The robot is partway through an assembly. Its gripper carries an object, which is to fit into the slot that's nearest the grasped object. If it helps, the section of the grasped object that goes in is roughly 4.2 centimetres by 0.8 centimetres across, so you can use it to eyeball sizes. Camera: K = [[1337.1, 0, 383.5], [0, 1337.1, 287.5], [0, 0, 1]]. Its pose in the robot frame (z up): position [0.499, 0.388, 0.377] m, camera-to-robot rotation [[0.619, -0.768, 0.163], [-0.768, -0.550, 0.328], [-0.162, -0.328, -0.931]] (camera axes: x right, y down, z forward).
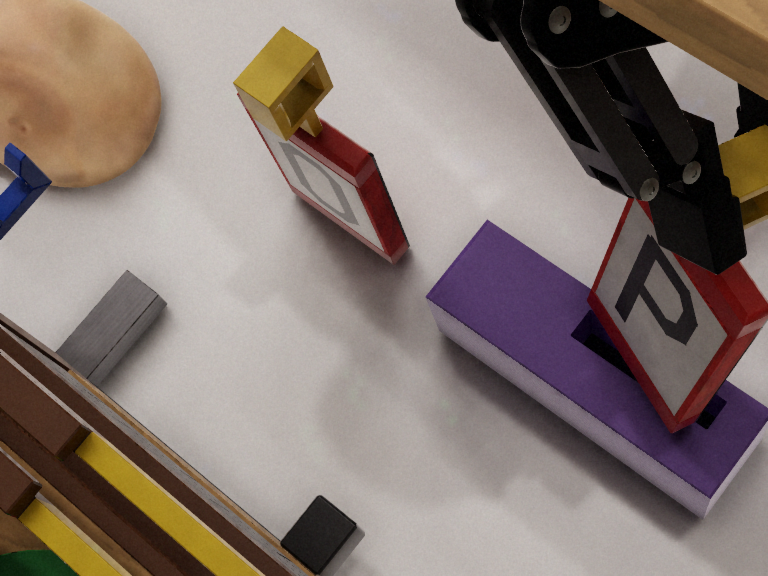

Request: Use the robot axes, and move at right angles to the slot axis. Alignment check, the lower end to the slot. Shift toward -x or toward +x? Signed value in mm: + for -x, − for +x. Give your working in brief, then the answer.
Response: Move to the right ≈ 2.1 mm, along [0.52, -0.85, 0.00]
Move further from the camera ≈ -0.9 mm, along [0.85, 0.52, 0.00]
x: 2.1 × 0.52 + -0.9 × 0.85 = 0.3 mm
Final answer: -0.3
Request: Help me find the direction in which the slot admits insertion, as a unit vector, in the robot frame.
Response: [0.00, 0.00, -1.00]
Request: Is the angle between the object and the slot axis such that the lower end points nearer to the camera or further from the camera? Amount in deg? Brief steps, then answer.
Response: Lower end at (639, 360)
50 mm back along its center line: (686, 274)
If it were straight, that would be at (643, 299)
The difference has a component of 29.8 px further from the camera
At about 4.17 px/mm, that's 29.8 / 4.17 = 7.1 mm
Its top leans asin(7.1 / 50) = 8° that way, so its lower end points nearer to the camera
Final answer: 8° nearer
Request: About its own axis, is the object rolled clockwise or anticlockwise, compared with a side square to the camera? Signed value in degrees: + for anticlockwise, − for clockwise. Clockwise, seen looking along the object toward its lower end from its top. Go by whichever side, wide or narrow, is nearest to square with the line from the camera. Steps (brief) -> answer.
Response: Across its lower end, its midline runs from (598, 295) to (683, 428)
Square to the camera, that would run from (568, 322) to (713, 399)
So it's rolled about 33° clockwise
Final answer: -33
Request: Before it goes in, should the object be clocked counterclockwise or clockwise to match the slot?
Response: counterclockwise
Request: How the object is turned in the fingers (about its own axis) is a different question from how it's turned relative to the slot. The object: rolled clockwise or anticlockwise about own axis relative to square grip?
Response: Clockwise
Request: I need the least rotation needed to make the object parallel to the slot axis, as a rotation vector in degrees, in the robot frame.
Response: [-5, -13, 0]
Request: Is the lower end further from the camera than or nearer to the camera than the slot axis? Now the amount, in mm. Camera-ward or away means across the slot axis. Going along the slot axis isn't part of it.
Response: 0.9 mm further
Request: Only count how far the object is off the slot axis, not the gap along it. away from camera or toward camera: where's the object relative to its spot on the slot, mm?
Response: away from camera, 0.9 mm
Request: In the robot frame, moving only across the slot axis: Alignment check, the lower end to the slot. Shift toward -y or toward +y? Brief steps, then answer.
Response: Move to the right ≈ 2.1 mm, along [0.52, -0.85, 0.00]
Move further from the camera ≈ -0.9 mm, along [0.85, 0.52, 0.00]
y: 2.1 × -0.85 + -0.9 × 0.52 = -2.3 mm
Final answer: -y
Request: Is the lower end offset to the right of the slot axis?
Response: No
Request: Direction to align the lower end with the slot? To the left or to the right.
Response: Right
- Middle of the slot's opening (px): (647, 368)
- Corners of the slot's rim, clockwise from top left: (590, 309), (727, 402), (706, 430), (569, 335)
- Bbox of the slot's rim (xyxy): [569, 309, 727, 430]
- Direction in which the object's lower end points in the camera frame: [-0.04, 0.44, 0.90]
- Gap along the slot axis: 3.4 mm
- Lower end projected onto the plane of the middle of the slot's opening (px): (639, 364)
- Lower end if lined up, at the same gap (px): (647, 364)
